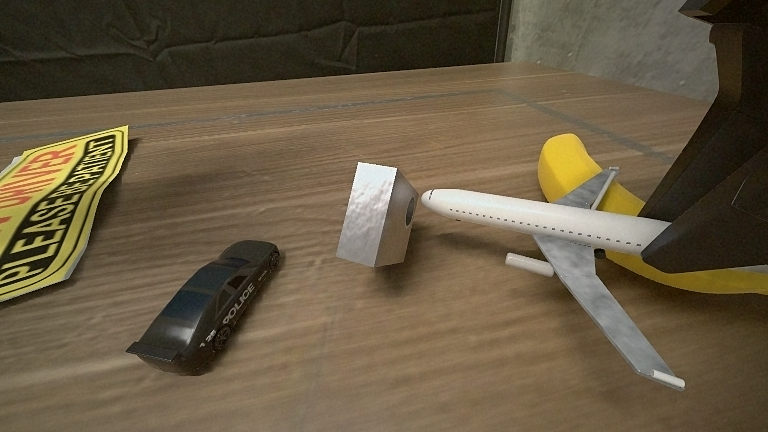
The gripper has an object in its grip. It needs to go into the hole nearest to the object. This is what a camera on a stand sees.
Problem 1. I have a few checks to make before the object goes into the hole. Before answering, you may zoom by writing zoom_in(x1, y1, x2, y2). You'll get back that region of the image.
zoom_in(400, 120, 530, 250)
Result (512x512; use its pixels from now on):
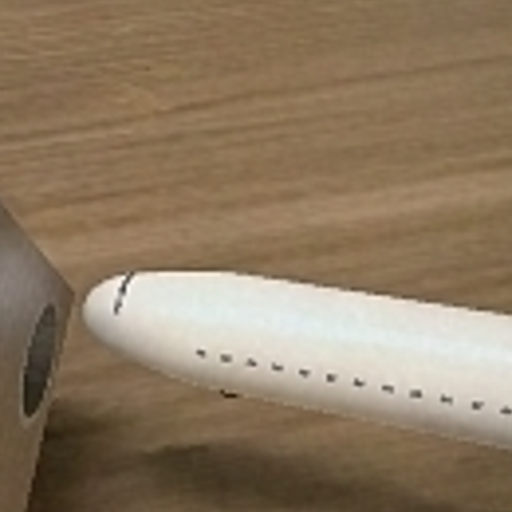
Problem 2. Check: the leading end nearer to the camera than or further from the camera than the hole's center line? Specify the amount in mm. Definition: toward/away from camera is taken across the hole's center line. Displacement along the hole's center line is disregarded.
Can't tell exactly from this view: somewhere between 2.0 mm nearer and 9.0 mm further. A closer look or another angle would help.
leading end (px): x=83, y=306
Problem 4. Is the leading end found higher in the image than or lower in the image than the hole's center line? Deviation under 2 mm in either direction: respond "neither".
higher
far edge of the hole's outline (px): x=52, y=361
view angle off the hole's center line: 77 degrees
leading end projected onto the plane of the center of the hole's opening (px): x=58, y=301
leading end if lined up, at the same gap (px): x=65, y=365
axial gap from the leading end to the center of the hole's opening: 3.6 mm
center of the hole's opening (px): x=40, y=360
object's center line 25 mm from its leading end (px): x=265, y=339
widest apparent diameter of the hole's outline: 117 px
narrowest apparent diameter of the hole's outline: 26 px
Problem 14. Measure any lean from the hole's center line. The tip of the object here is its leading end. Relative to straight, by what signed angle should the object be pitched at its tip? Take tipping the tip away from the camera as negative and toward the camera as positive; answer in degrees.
+6°
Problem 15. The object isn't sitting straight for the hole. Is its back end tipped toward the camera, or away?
Toward
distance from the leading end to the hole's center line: 9.3 mm
